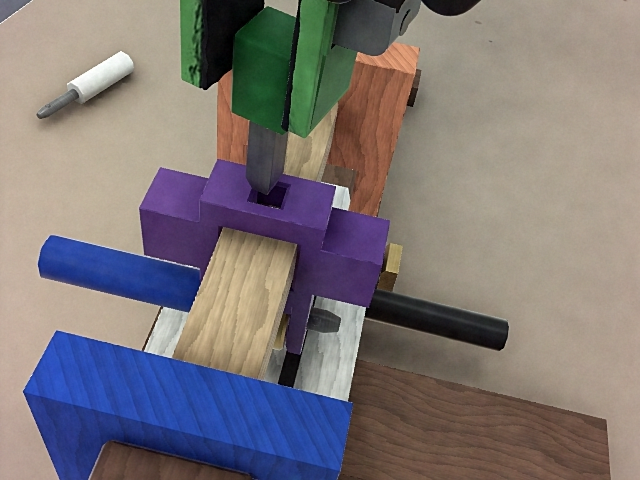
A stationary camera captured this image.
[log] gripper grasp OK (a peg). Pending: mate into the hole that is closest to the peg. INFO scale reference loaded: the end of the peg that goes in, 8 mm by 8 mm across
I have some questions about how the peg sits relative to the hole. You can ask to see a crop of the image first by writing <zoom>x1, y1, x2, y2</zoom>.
<zoom>190, 110, 340, 260</zoom>
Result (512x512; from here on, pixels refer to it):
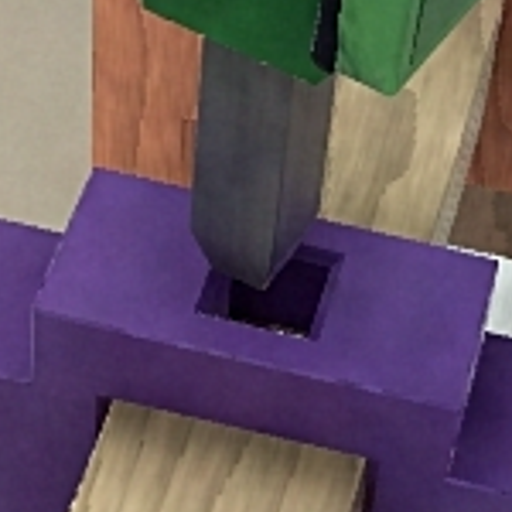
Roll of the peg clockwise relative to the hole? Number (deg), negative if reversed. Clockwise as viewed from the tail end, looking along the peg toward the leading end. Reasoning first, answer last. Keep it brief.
Across its leading end, its midline runs from [220, 248] to [281, 276]
Matched to the hole, that would run from [216, 254] to [284, 270]
So it's rolled about 16° clockwise
Answer: 16
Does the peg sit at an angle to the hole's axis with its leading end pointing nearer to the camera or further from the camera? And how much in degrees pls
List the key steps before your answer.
If it were straight, the peg would be seen about 44° from end-on
It's seen about 44° from end-on
Its tail end leans 44 - 44 = 0°
Answer: 0 degrees
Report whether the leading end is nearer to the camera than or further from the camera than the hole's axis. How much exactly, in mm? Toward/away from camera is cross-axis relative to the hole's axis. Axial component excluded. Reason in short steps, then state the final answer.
Leading end at [250, 262], hole at [271, 282]
Gap along the axis ≈ 1.1 mm
Pushed straight in, it lands at [249, 271]
Its miss has a component of 9.0 px further from the camera
Scale that way ≈ 8.65 px/mm
Offset = 9.0 / 8.65 = 1.0 mm
Answer: further, 1.0 mm
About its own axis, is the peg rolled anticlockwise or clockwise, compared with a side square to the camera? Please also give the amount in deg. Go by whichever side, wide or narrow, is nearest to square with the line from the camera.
clockwise, 26 degrees
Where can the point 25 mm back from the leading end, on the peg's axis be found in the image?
[273, 32]
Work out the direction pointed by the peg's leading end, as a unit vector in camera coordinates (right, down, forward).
[-0.13, 0.64, 0.76]
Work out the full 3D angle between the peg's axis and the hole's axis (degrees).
0 degrees
